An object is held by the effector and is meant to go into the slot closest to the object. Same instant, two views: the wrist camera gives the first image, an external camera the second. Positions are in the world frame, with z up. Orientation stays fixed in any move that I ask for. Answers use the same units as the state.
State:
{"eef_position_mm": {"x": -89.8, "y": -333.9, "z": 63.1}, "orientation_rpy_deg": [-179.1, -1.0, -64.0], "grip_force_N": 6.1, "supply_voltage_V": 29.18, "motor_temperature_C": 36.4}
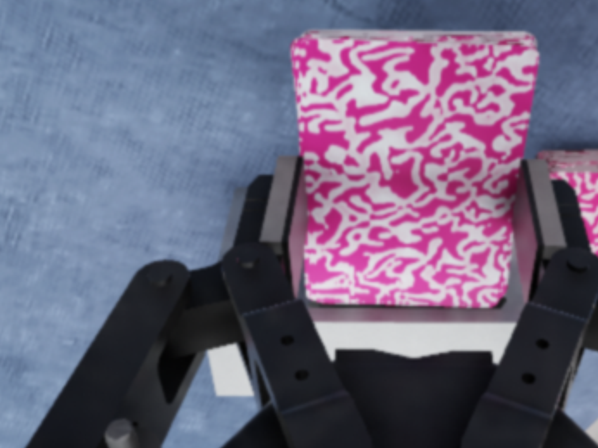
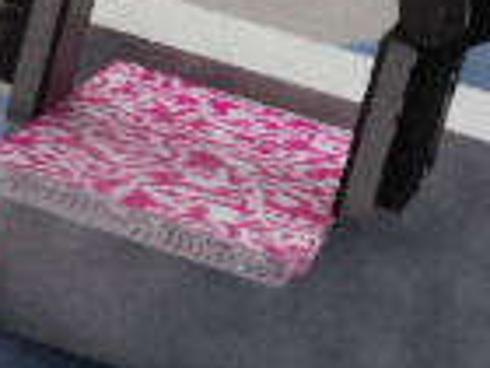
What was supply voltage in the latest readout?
29.18 V
